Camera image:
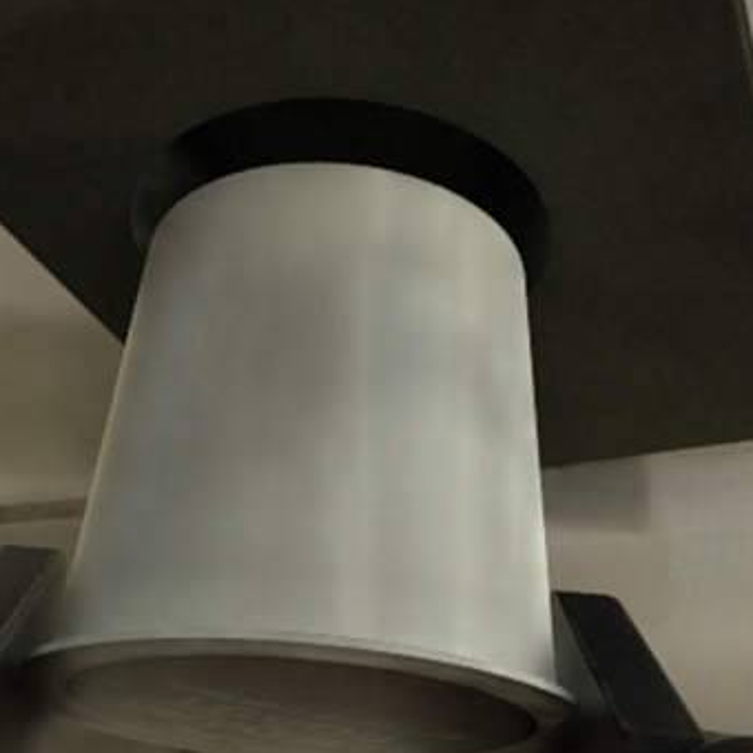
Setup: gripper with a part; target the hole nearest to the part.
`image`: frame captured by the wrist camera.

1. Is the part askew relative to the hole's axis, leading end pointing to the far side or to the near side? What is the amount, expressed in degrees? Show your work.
If it were straight, the part would be seen about 54° from end-on
It's seen about 59° from end-on
Its tail end leans 59 - 54 = 5° to the far side, so its leading end points to the near side
=> 5° to the near side

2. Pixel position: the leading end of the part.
(337, 265)

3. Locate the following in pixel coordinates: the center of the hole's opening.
(340, 244)

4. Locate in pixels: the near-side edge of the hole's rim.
(352, 95)

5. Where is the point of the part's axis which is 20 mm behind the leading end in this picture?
(321, 453)

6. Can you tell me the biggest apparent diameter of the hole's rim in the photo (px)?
421

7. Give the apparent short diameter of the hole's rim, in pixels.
254

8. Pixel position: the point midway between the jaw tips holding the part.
(302, 666)

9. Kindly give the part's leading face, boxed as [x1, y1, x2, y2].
[151, 153, 524, 351]

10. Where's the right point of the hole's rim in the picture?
(548, 261)

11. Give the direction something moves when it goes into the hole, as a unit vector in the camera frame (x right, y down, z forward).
[0.07, -0.92, 0.39]

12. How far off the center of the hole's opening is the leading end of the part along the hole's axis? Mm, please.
2.7 mm

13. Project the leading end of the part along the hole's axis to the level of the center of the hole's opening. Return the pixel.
(338, 242)

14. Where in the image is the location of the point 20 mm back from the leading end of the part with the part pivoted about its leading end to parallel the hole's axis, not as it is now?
(322, 446)

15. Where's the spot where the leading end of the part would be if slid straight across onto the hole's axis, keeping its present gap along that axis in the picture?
(338, 267)
